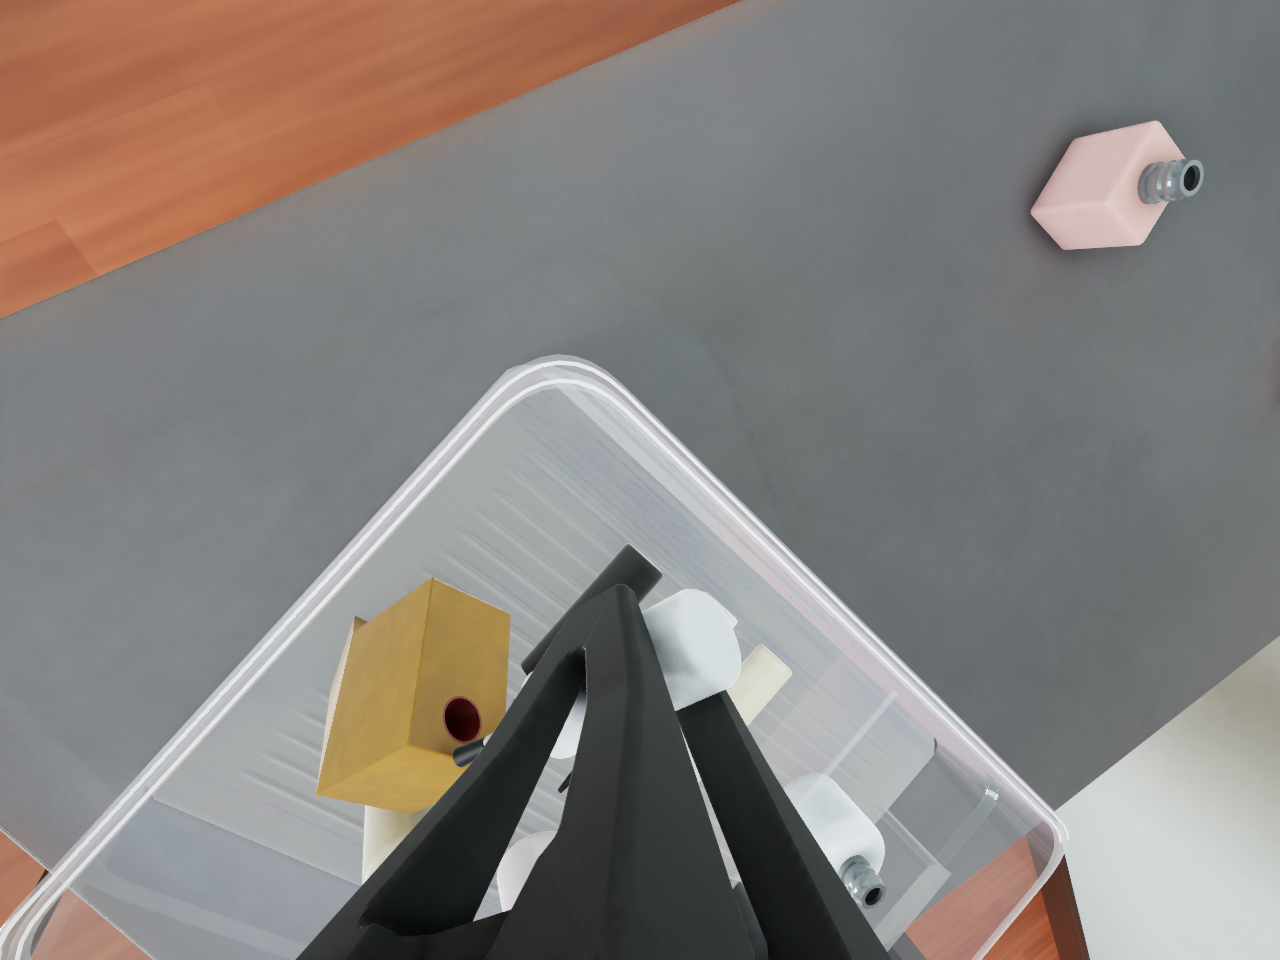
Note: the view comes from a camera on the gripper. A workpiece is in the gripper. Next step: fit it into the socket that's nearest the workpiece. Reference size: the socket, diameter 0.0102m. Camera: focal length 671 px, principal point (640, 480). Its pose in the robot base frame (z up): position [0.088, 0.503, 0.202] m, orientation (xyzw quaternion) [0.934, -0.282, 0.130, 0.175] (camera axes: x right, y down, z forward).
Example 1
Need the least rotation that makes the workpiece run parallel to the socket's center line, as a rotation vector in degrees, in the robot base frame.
[0, 1, -1]
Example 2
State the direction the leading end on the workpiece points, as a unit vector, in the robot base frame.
[-0.81, -0.21, -0.54]
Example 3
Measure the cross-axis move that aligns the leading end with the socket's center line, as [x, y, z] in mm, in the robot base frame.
[4.6, 2.5, -8.2]
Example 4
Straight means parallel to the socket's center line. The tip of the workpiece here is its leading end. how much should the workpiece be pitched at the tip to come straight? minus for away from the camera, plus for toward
+1.6°
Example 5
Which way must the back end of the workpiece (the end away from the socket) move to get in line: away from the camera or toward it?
Away from the camera
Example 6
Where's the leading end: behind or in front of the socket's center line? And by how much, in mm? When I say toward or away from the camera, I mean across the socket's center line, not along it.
in front, 6.3 mm
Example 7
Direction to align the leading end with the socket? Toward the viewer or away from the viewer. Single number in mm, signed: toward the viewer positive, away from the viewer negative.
-6.3
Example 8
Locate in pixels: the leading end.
(460, 757)
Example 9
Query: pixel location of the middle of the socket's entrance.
(462, 719)
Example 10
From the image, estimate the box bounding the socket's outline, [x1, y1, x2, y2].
[444, 698, 479, 741]
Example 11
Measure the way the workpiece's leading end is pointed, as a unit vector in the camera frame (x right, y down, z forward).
[-0.74, 0.49, 0.46]
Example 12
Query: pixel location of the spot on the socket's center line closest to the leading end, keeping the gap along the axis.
(467, 716)
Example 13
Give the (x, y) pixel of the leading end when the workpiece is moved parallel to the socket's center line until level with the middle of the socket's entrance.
(455, 759)
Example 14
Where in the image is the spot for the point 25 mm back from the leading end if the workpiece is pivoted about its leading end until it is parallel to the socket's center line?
(536, 719)
